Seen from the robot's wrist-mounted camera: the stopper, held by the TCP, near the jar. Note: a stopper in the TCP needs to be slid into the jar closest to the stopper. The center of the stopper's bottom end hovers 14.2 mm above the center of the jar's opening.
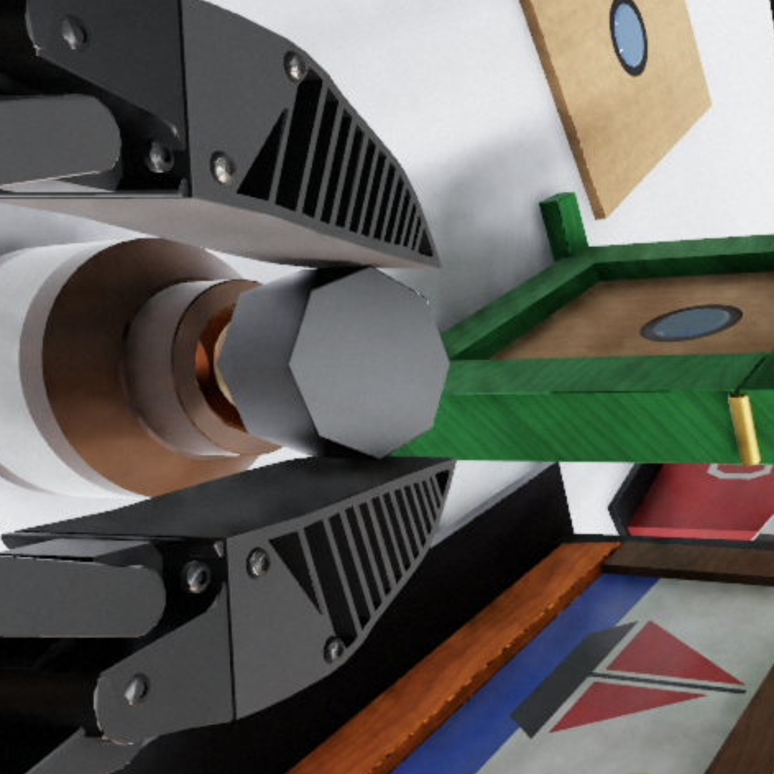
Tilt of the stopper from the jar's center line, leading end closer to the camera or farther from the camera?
farther
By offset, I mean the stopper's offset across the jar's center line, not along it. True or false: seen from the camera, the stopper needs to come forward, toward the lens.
False
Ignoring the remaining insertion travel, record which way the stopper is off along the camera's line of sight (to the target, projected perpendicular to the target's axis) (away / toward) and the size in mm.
Toward, 10 mm
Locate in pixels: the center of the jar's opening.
[252, 368]
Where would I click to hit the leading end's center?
[264, 364]
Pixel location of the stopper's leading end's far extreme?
[314, 363]
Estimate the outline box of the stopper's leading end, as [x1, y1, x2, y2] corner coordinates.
[210, 307, 314, 420]
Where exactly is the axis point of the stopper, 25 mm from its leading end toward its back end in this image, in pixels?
[359, 363]
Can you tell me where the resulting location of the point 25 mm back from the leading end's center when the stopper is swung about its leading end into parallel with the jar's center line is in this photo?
[375, 361]
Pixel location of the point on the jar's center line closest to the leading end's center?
[309, 366]
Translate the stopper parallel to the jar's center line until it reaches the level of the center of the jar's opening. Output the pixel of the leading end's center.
[206, 366]
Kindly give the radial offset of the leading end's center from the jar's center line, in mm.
10 mm
